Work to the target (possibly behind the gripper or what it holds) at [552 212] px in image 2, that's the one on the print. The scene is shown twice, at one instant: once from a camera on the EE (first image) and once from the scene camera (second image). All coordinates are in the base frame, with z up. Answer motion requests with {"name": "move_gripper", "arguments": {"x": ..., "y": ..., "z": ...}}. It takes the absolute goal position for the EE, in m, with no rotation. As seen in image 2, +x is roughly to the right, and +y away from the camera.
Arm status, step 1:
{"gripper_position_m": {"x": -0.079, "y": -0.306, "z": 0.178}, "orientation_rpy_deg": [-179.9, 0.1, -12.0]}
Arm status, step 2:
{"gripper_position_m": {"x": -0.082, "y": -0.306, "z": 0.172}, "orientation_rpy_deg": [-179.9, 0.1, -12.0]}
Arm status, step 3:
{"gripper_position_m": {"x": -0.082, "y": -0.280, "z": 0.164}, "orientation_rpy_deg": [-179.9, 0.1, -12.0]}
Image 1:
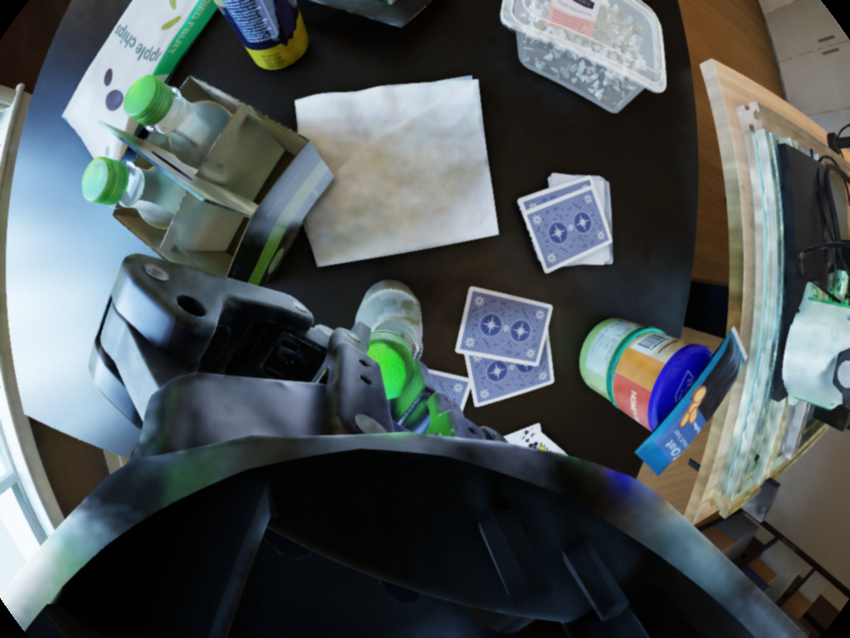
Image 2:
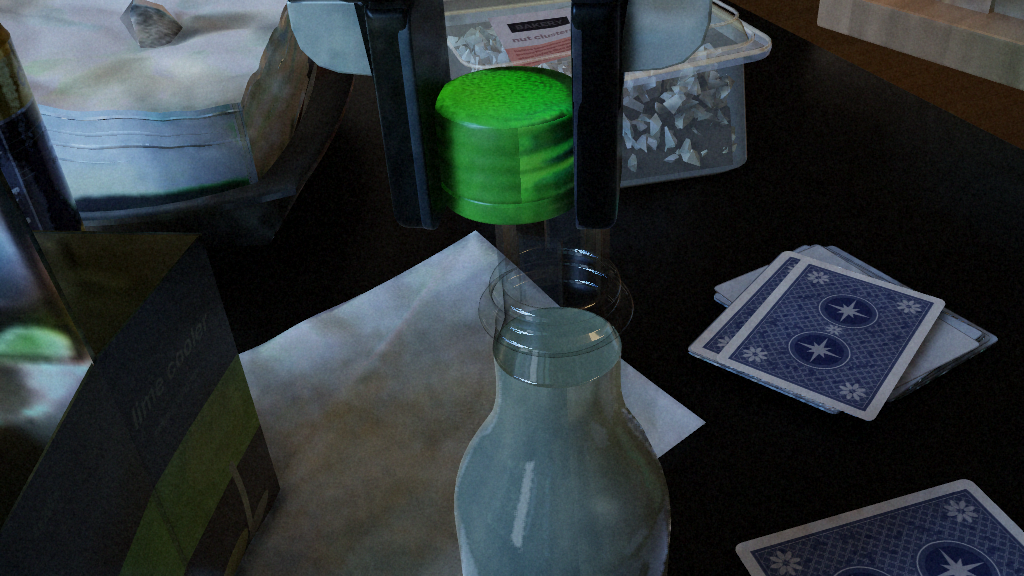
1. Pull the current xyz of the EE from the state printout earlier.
{"x": -0.082, "y": -0.280, "z": 0.164}
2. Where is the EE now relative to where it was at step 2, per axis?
{"x": 0.000, "y": 0.026, "z": -0.008}
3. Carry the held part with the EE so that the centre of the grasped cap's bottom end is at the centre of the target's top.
{"name": "move_gripper", "arguments": {"x": -0.076, "y": -0.280, "z": 0.158}}
